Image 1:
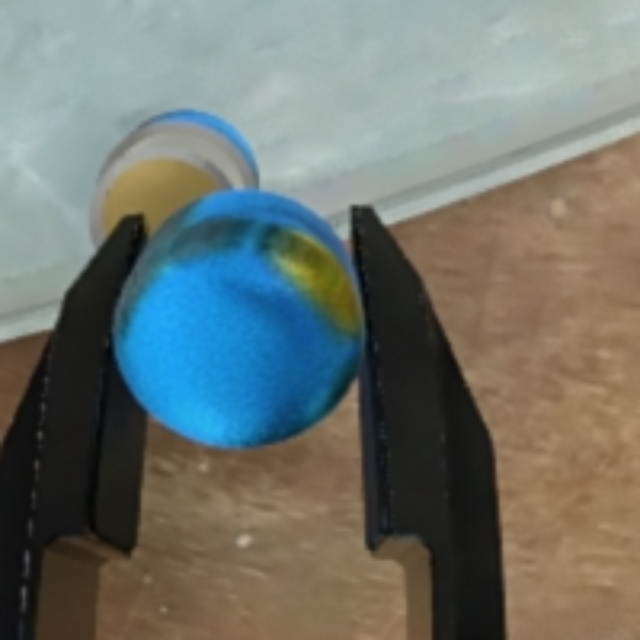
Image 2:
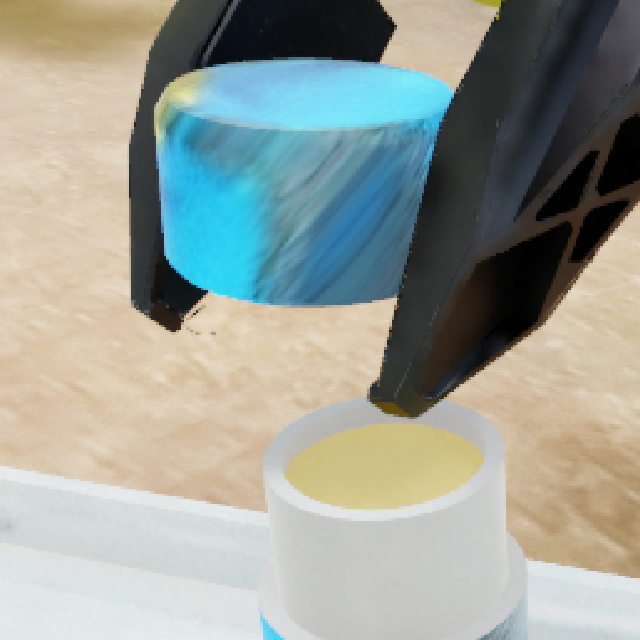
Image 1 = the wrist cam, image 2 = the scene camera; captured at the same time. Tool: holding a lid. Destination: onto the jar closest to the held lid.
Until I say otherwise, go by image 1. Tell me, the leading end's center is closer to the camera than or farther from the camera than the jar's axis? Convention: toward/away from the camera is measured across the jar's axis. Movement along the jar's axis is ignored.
Farther

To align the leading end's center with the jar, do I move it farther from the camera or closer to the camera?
Closer

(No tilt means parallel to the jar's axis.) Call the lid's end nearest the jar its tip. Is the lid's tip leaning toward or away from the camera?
It's leaning toward the camera.

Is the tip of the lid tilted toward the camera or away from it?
toward
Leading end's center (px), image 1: x=245, y=294
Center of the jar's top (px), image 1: x=165, y=223
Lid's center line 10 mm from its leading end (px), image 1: x=241, y=321
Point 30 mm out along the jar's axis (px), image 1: x=137, y=276
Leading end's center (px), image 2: x=316, y=252
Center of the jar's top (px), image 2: x=384, y=452
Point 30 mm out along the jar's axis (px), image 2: x=365, y=201
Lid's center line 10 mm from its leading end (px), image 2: x=313, y=168
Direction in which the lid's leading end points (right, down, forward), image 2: [-0.05, 0.90, 0.44]
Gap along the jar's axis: 18.8 mm
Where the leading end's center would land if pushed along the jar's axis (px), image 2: x=329, y=395
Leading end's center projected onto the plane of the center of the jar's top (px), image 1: x=248, y=258

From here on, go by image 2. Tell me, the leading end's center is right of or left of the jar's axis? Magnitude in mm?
5.7 mm left

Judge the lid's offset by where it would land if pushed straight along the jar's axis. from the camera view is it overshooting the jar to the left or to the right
to the left
